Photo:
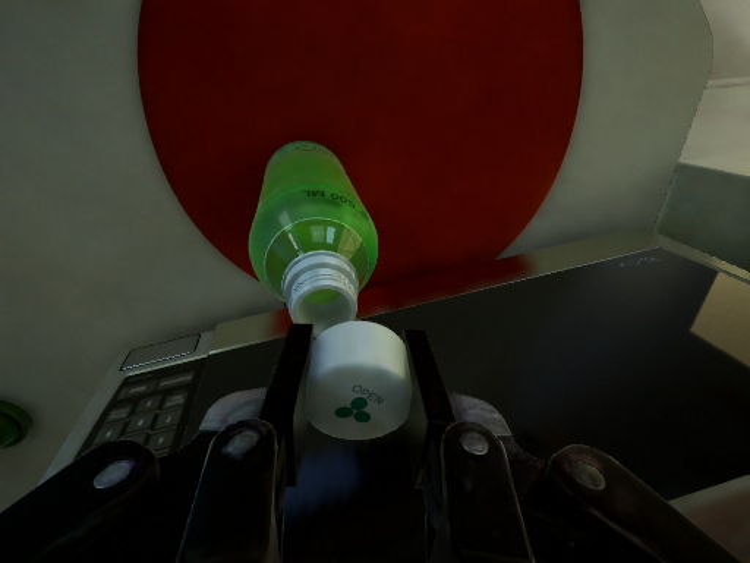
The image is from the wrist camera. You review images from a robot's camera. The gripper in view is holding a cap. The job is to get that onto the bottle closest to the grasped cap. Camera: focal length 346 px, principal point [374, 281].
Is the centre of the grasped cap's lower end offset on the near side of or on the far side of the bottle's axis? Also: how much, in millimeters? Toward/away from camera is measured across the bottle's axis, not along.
near side, 3.3 mm
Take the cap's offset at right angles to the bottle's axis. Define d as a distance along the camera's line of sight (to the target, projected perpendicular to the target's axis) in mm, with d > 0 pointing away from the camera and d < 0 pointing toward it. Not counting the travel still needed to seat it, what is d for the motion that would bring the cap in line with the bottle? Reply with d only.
3.3
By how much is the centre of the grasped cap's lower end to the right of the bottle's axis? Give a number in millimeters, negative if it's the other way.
8.1
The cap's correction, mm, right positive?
-8.1 mm
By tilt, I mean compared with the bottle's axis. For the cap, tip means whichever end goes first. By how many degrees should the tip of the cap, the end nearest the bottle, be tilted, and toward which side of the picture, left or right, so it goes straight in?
9.8° to the left
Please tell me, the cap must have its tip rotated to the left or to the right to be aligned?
To the left.
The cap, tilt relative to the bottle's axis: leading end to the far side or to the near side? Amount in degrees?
far side, 1.6°
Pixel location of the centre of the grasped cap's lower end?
[358, 359]
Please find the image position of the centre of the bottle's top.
[324, 312]
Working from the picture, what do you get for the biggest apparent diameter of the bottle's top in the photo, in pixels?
66 px
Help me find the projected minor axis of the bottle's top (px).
53 px
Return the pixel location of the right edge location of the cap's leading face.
[407, 354]
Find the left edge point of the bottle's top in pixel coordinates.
[291, 319]
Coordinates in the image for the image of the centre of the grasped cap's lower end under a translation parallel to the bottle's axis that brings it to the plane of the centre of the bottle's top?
[344, 301]
